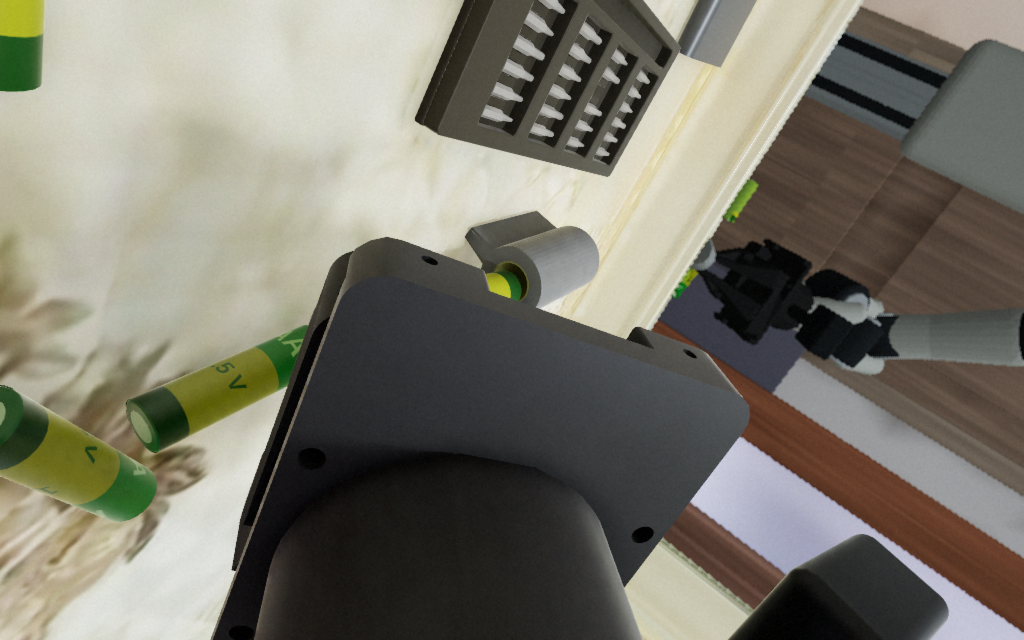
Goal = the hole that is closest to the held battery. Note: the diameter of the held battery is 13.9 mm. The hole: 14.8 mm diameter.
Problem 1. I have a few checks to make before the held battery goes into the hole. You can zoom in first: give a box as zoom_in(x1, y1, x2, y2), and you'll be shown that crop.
zoom_in(460, 240, 560, 340)
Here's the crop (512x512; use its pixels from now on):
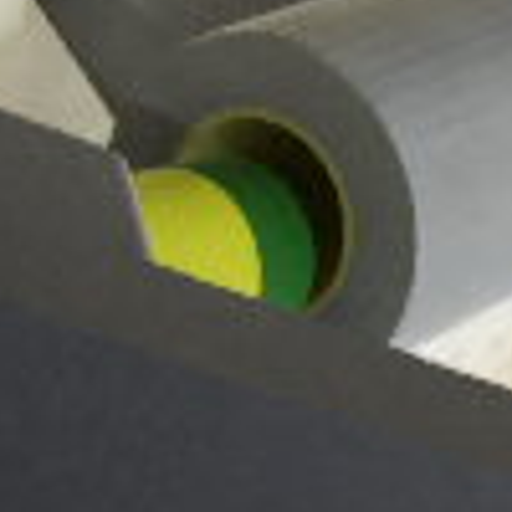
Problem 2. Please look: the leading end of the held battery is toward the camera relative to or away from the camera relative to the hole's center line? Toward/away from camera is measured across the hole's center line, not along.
Away
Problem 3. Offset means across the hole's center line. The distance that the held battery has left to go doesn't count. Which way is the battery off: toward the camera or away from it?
Away from the camera, 2.2 mm.
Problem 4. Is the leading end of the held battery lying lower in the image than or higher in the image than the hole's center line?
Lower
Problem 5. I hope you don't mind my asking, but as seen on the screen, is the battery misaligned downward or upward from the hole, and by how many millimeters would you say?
Downward, 1.5 mm
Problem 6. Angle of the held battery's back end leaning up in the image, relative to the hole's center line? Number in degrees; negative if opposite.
4.7
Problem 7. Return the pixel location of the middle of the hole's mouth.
(255, 218)
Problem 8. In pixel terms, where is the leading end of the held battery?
(234, 250)
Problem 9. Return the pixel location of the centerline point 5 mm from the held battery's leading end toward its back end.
(195, 261)
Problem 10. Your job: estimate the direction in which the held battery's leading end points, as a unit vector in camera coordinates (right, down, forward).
[0.54, -0.19, 0.82]
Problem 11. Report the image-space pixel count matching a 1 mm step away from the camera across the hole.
11.4
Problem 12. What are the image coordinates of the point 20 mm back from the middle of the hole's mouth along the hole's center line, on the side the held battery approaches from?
(94, 286)
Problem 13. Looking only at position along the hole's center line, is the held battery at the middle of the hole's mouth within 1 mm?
Yes
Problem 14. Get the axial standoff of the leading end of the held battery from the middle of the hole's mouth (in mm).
0.9
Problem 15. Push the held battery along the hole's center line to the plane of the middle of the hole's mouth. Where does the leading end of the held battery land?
(240, 247)
